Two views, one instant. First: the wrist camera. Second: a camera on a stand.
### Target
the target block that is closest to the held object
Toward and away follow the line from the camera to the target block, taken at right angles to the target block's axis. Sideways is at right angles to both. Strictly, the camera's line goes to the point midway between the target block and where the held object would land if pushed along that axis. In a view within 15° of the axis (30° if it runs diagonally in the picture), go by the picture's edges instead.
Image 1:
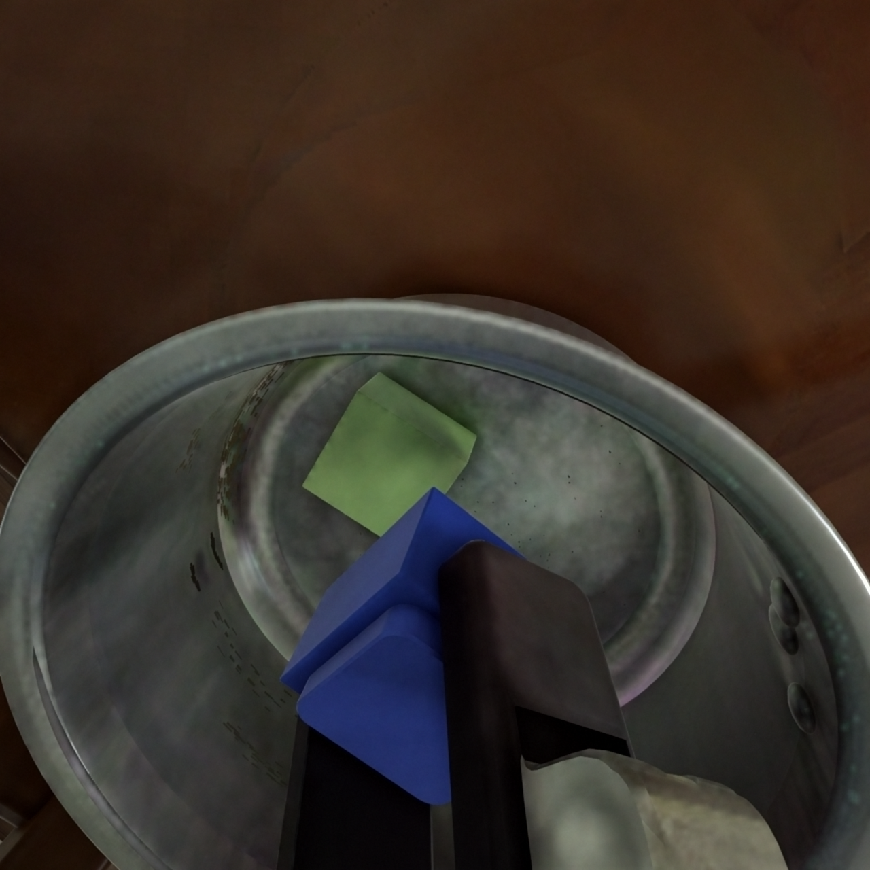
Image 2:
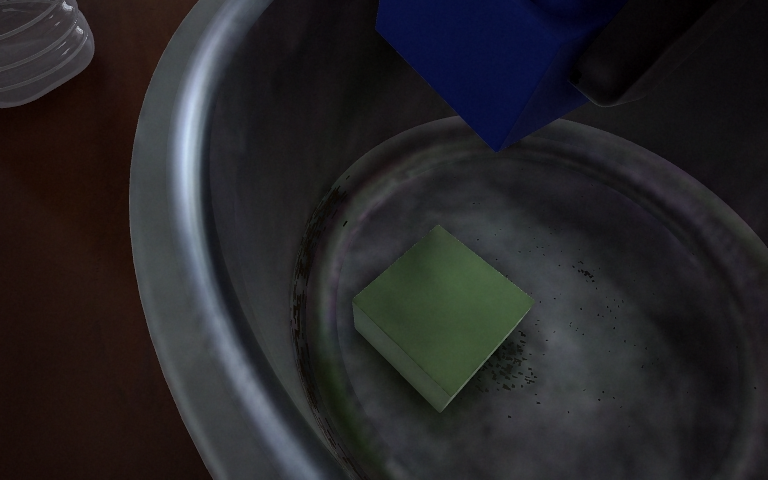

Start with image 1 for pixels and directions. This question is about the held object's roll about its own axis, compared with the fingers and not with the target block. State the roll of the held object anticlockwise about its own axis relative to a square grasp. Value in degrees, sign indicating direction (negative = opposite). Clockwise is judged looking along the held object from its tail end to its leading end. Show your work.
Across its leading end, its midline runs from [375, 541] to [522, 651]
Square in the fingers, that would run from [374, 541] to [522, 651]
So it's rolled about 1° clockwise
Answer: -1

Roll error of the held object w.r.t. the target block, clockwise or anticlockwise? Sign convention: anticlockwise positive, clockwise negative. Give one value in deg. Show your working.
Across its leading end, its midline runs from [375, 541] to [522, 651]
Matched to the target block, that would run from [368, 548] to [530, 645]
So it's rolled about 8° clockwise
Answer: -8

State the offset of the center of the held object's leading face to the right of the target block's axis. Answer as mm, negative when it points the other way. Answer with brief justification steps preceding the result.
Leading end at [450, 597], target block at [381, 475]
Gap along the axis ≈ 47.7 mm
Pushed straight on, it lands at [481, 476]
Its miss has a component of 91.8 px to the right
Scale that way ≈ 4.07 px/mm
Offset = 91.8 / 4.07 = 22.6 mm
Answer: +22.6

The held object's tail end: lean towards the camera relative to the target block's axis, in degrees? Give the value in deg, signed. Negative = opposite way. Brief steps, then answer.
Leading end at [450, 597]
20 mm back along its center line: [422, 703]
If it were straight, that would be at [427, 689]
The difference has a component of 15.9 px further from the camera
At about 5.59 px/mm, that's 15.9 / 5.59 = 2.8 mm
Its tail end leans asin(2.8 / 20) = 8° that way, so its leading end points nearer to the camera
Answer: -8

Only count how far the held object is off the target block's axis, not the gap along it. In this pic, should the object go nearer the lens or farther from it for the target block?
Farther

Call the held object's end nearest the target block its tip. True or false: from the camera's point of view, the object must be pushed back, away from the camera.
True

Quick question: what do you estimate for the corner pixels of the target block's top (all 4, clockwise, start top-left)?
[356, 390], [468, 462], [403, 552], [300, 486]

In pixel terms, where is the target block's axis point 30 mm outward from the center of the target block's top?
[341, 537]

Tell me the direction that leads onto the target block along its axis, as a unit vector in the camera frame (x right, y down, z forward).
[0.18, -0.35, 0.92]

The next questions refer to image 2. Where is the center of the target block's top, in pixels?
[444, 300]

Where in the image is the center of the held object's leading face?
[497, 58]

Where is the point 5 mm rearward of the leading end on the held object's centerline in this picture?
[509, 33]

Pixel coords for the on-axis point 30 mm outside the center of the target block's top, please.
[469, 230]

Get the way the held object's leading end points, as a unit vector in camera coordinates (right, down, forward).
[-0.15, 0.47, 0.87]

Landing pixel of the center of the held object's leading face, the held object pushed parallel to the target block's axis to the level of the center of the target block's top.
[452, 216]
